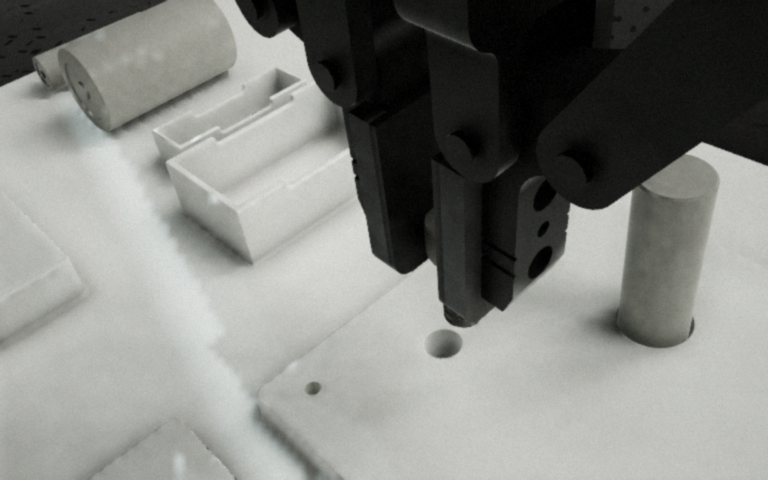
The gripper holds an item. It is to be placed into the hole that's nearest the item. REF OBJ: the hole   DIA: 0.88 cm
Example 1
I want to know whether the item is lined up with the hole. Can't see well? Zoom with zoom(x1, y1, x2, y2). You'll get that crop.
zoom(390, 250, 560, 420)
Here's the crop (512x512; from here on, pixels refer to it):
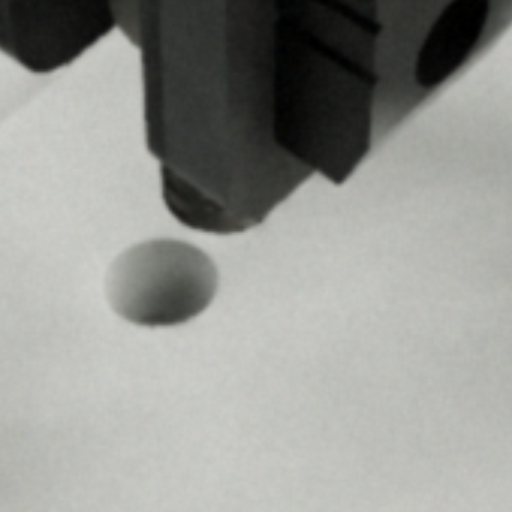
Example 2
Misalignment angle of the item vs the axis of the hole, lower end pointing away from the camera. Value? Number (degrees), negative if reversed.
6
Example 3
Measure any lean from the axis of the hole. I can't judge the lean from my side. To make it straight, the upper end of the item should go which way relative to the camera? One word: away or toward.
away
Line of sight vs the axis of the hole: 41°
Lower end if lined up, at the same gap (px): (141, 108)
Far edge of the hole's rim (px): (156, 238)
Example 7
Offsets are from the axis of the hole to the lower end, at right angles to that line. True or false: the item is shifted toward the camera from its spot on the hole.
True
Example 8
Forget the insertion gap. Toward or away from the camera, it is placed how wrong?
Too much toward the camera
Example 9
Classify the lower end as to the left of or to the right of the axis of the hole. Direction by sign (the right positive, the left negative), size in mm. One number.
5.2
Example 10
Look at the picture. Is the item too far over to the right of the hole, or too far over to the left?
right
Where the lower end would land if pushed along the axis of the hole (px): (234, 365)
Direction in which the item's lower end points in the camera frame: [0.11, 0.68, 0.72]
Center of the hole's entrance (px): (159, 280)
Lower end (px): (221, 191)
